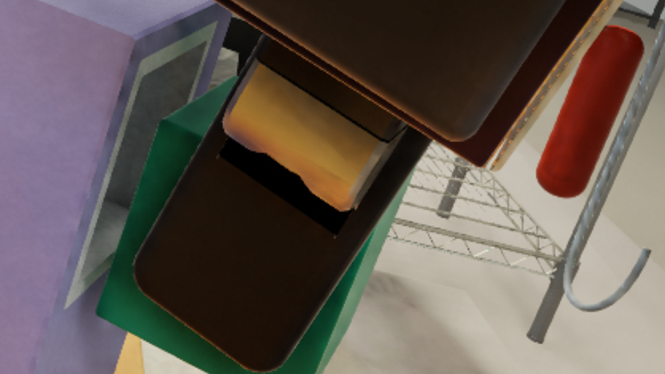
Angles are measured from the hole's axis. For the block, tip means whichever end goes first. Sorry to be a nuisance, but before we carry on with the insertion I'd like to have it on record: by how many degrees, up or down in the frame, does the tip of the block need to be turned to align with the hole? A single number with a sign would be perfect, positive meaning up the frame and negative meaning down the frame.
-3°
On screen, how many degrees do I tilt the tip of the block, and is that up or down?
3°, down
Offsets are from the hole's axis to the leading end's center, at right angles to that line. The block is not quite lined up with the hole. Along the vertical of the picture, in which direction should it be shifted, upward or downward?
Upward
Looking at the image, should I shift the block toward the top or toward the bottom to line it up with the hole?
Shift it toward the top of the image.
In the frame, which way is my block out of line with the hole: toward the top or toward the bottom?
bottom
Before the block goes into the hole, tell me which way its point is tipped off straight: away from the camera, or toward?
Away
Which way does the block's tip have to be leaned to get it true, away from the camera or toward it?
Toward
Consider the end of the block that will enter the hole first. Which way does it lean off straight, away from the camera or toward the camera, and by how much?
Away from the camera, 2°
